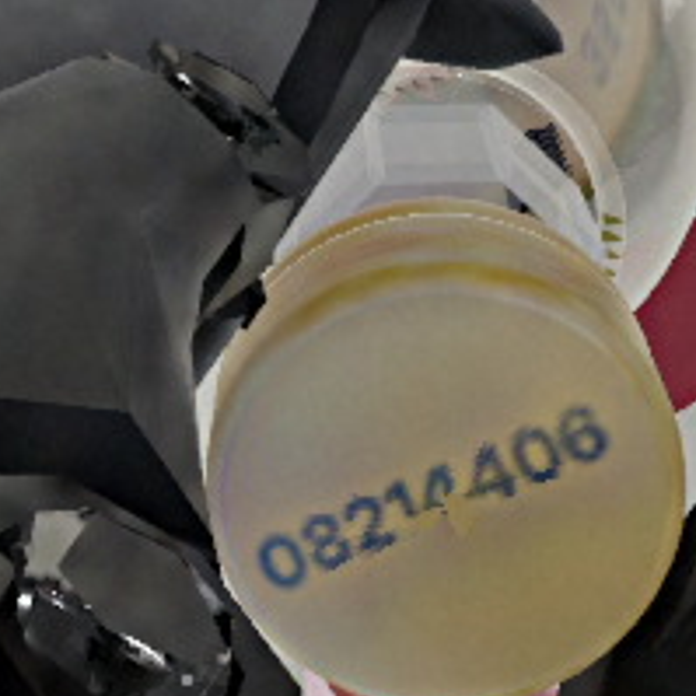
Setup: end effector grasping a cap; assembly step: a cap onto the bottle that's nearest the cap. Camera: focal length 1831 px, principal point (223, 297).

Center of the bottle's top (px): (441, 317)
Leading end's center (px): (433, 405)
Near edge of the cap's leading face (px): (398, 197)
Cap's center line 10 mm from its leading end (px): (439, 460)
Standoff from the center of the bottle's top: 3.2 mm
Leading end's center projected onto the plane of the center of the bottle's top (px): (430, 385)
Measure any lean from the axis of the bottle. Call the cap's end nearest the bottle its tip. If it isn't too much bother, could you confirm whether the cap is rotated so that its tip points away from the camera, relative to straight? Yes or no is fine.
Yes
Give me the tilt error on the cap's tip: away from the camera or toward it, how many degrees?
Away from the camera, 5.6°
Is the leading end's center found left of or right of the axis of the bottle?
Left
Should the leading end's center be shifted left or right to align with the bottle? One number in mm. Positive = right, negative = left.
1.5
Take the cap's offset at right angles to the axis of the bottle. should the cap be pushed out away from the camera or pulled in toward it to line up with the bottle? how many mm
pulled in toward the camera, 4.9 mm
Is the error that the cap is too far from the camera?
Yes
